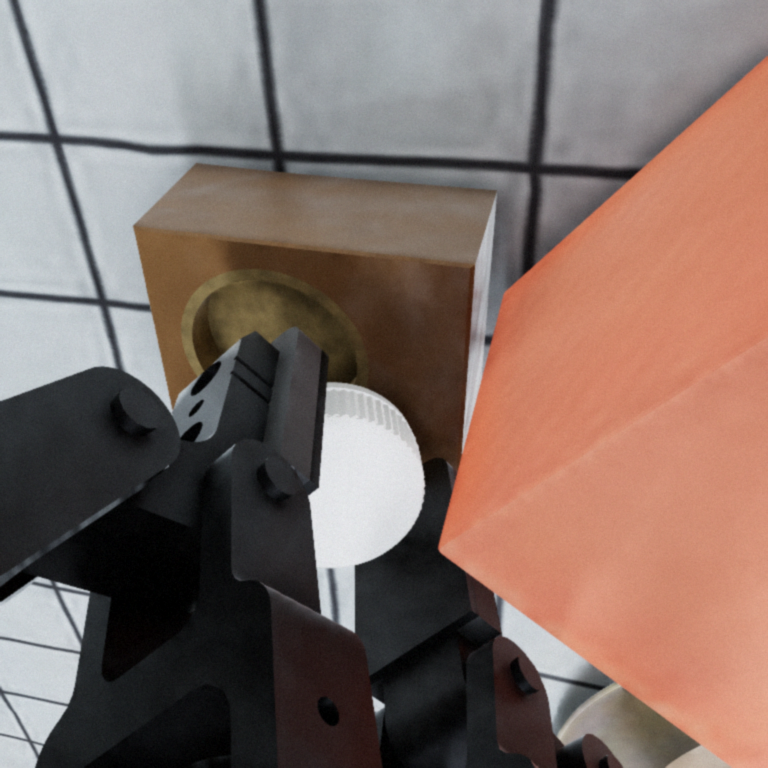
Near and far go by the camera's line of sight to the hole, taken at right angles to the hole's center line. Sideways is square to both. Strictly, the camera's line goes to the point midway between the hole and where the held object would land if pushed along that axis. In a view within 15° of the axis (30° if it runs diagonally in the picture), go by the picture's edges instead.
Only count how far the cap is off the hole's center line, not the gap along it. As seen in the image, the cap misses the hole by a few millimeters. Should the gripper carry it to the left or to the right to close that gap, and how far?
To the left, 17 mm
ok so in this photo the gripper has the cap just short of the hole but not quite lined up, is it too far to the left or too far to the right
too far to the right
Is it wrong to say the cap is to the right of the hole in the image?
No
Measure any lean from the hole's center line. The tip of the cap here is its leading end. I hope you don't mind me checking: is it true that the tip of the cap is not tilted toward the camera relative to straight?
Yes
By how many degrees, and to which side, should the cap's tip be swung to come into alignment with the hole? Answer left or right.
13 degrees, right
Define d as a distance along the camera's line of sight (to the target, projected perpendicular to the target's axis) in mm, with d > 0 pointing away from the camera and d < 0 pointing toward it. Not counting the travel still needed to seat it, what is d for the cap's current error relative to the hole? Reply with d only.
3
